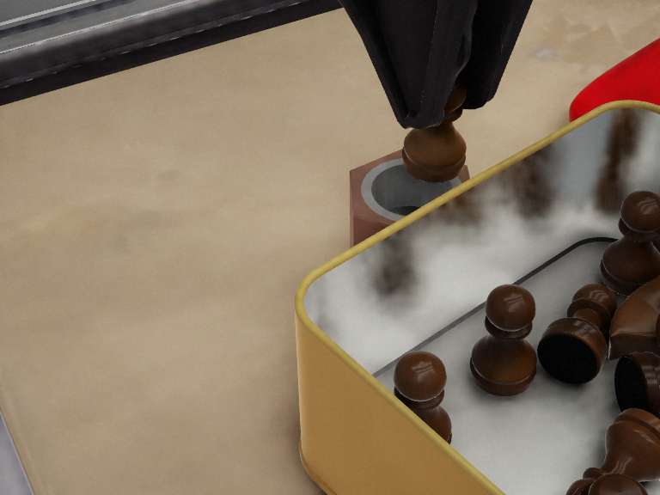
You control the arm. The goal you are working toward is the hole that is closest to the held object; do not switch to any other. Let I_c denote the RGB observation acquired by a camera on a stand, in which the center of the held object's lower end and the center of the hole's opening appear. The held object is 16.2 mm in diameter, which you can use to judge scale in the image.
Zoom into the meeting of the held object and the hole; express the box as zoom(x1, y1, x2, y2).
zoom(330, 50, 540, 260)
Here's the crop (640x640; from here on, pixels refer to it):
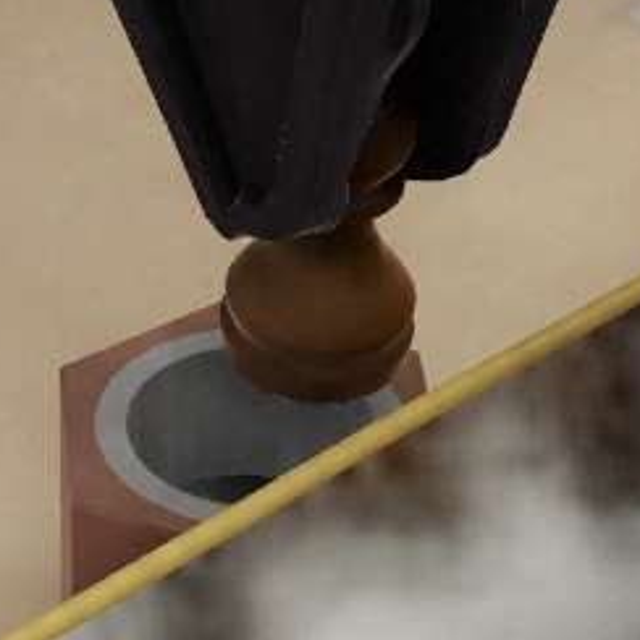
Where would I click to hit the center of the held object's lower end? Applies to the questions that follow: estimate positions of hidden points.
(312, 349)
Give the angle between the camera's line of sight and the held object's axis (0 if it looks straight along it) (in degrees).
49°
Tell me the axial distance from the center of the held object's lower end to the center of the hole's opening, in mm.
3.8 mm
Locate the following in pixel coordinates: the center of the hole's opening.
(250, 424)
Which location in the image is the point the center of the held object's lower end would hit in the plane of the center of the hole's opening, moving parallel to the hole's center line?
(310, 384)
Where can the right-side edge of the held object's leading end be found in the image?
(407, 356)
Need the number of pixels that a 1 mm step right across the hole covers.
12.0
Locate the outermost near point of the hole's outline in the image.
(245, 505)
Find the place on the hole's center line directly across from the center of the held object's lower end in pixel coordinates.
(252, 388)
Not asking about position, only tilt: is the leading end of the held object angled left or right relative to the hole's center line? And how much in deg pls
left, 3°
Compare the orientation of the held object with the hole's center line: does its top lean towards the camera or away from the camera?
towards
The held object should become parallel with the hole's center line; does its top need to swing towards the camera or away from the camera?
away
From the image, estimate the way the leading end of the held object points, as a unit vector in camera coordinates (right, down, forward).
[-0.03, 0.71, 0.71]
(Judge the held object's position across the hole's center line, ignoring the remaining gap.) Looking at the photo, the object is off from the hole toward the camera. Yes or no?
No
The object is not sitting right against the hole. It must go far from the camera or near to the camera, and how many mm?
Near to the camera, by 5.7 mm.
